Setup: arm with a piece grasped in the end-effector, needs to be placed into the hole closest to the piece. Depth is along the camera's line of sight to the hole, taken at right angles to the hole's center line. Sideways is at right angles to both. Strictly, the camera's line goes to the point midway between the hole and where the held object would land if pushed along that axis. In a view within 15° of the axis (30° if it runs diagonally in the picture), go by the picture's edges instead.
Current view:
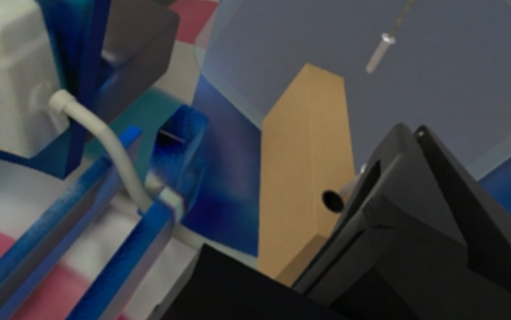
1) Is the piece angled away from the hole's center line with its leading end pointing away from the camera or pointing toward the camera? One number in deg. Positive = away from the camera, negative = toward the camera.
12
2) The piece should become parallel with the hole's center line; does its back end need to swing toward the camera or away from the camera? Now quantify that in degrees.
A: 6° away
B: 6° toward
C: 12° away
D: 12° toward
C
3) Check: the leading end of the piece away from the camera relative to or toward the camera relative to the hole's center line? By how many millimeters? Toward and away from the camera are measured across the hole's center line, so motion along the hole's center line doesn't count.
3.1 mm away
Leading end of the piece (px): (341, 193)
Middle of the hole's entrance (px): (333, 201)
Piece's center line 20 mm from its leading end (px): (373, 169)
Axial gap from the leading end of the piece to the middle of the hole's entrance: 2.3 mm
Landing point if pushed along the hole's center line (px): (338, 197)
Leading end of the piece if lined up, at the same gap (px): (336, 197)
